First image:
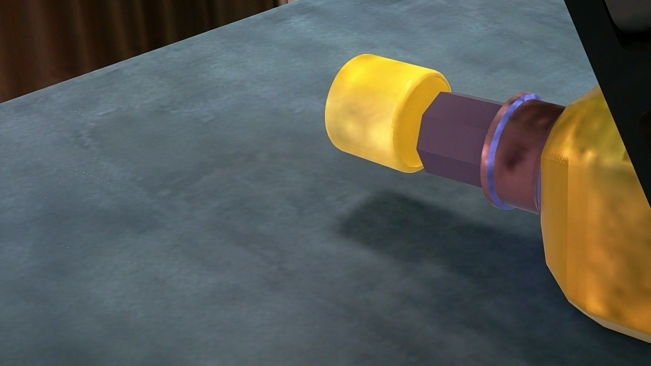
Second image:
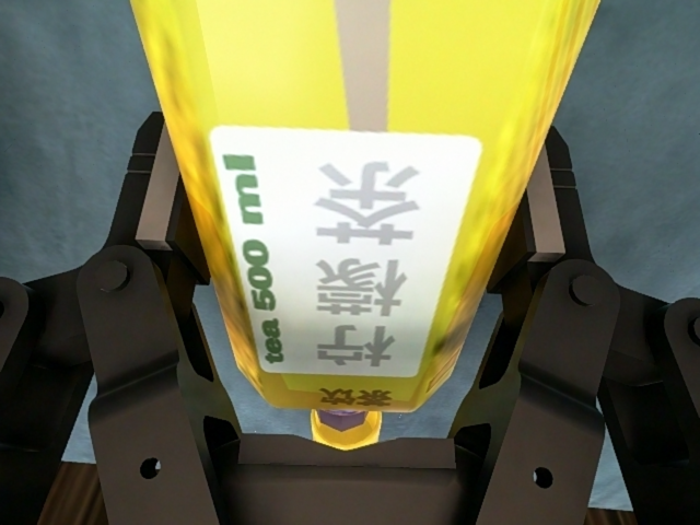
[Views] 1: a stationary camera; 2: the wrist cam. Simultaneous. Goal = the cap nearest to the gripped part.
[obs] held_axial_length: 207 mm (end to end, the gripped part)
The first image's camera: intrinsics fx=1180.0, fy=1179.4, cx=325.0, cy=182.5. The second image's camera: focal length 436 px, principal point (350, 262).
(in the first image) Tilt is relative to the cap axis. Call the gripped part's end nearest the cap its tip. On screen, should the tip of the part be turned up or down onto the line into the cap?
up
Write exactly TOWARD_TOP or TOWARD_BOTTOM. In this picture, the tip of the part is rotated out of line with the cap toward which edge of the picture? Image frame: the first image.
TOWARD_BOTTOM
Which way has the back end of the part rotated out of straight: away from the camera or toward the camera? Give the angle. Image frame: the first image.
Toward the camera, 1.9°
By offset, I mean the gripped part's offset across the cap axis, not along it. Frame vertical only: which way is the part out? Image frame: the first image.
Toward the bottom
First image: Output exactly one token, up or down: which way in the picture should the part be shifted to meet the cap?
up
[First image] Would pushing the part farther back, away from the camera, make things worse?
Yes
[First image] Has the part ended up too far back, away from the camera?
Yes
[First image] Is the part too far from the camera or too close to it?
Too far from the camera, by 2.7 mm.
